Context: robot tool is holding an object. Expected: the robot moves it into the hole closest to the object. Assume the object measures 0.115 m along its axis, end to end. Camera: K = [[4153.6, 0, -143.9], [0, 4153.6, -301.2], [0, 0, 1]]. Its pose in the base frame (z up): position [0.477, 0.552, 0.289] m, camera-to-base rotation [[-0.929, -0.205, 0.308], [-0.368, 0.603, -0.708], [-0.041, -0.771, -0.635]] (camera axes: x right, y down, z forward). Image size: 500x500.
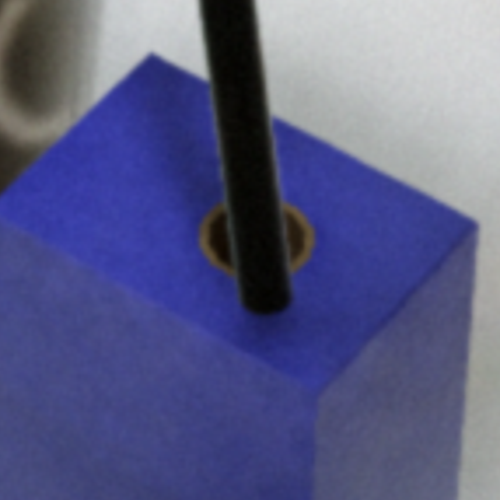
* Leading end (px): [266, 296]
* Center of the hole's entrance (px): [256, 237]
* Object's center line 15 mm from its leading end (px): [246, 147]
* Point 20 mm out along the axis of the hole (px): [261, 56]
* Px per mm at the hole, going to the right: 12.7
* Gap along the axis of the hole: 2.4 mm
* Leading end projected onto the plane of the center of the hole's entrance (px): [265, 317]

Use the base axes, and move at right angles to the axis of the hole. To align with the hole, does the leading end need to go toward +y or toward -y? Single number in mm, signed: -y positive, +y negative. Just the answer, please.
7.8

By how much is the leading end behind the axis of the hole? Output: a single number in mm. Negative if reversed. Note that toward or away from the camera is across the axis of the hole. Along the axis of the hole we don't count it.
-8.4

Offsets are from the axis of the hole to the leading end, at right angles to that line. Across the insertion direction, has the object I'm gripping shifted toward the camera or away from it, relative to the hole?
It has shifted toward the camera.

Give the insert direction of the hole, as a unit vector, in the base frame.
[0.00, 0.00, -1.00]

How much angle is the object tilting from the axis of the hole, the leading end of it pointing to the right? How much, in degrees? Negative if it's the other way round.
7.0

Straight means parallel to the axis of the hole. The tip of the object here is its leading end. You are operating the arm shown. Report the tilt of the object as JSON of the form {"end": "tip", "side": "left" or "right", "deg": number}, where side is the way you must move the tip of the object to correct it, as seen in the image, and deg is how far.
{"end": "tip", "side": "left", "deg": 7.0}

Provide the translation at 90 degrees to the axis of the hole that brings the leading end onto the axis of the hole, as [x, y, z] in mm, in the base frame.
[3.2, -7.8, 0.0]

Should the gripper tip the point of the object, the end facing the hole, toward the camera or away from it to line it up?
Away from it

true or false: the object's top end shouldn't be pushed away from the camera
true

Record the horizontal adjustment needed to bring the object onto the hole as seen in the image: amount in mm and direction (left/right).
0.9 mm left

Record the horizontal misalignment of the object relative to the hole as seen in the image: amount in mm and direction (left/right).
0.9 mm right
